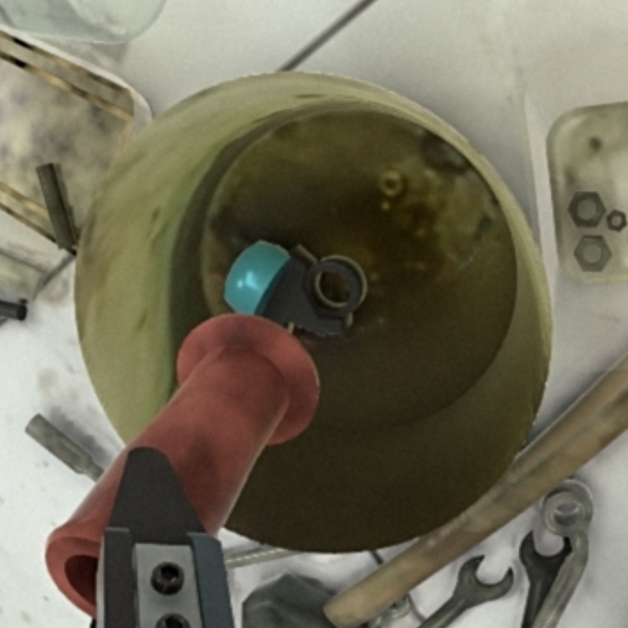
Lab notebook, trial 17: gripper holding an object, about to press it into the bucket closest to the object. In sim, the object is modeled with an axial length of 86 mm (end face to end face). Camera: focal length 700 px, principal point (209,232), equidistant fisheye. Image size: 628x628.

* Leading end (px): (249,378)
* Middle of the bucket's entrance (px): (287,336)
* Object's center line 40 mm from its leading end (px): (193,457)
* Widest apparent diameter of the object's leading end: 145 px
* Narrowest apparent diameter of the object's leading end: 117 px
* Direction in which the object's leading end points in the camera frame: [0.38, -0.32, 0.87]
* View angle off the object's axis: 36 degrees
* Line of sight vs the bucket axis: 27 degrees
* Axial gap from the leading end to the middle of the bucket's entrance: 23.7 mm
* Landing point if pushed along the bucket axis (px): (277,352)

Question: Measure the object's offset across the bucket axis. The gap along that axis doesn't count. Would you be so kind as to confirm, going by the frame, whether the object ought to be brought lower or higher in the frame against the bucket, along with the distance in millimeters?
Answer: Higher, 6.0 mm

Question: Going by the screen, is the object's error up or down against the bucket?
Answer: The error is down on the screen.

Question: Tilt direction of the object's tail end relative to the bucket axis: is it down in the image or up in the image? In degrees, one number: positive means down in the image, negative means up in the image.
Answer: 8

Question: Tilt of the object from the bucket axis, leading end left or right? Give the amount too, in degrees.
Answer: Left, 3 degrees

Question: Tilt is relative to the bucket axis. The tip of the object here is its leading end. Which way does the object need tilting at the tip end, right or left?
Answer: Right
